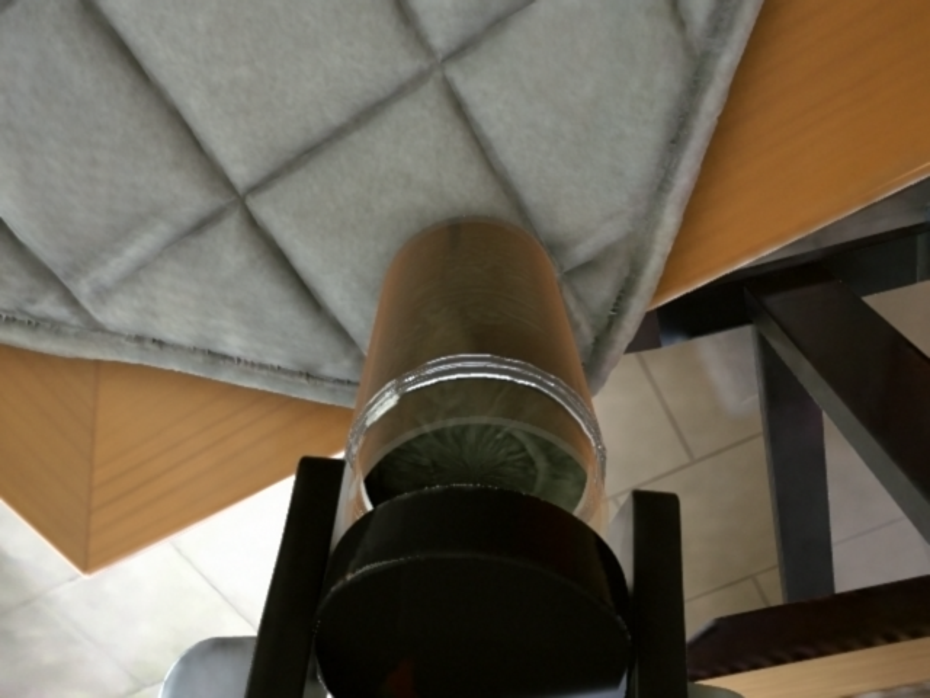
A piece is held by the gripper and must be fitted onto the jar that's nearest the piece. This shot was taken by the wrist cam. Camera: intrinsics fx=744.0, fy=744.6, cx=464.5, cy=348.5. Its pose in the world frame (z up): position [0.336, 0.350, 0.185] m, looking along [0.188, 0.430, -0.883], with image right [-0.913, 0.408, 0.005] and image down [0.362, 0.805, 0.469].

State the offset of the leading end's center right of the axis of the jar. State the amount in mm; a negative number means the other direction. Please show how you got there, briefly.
Leading end at (475, 596), jar at (476, 527)
Gap along the axis ≈ 5.2 mm
Pushed straight on, it lands at (475, 571)
Its miss has a component of 2.6 px left
Scale that way ≈ 6.48 px/mm
Offset = 2.6 / 6.48 = 0.4 mm
Answer: -0.4

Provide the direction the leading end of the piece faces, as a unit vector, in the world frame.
[-0.11, -0.02, -0.99]

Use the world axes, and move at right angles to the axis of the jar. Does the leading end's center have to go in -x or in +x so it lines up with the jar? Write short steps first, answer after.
Move right ≈ 0.4 mm, along [-0.92, 0.38, 0.00]
Move away from the camera ≈ -8.9 mm, along [0.38, 0.92, 0.00]
x: 0.4 × -0.92 + -8.9 × 0.38 = -3.8 mm
Answer: -x

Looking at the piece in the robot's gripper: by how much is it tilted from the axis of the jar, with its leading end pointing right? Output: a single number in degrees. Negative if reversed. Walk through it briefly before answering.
Leading end at (475, 596)
10 mm back along its center line: (470, 654)
If it were straight, that would be at (477, 651)
The difference has a component of 6.4 px left
At about 7.18 px/mm, that's 6.4 / 7.18 = 0.9 mm
Its tail end leans asin(0.9 / 10) = 5° that way, so its leading end points right
Answer: 5

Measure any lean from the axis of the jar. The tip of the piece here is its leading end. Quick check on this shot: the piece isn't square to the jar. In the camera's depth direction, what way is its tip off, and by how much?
Toward the camera, 3°

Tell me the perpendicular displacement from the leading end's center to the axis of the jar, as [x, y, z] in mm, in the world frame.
[-3.8, -8.1, 0.0]

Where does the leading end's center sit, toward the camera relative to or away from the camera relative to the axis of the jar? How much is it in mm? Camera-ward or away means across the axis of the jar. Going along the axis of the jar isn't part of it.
away, 8.9 mm
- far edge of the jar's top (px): (479, 622)
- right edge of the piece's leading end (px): (627, 604)
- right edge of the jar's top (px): (610, 524)
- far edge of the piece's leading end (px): (479, 689)
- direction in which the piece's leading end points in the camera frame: [0.08, -0.52, 0.85]
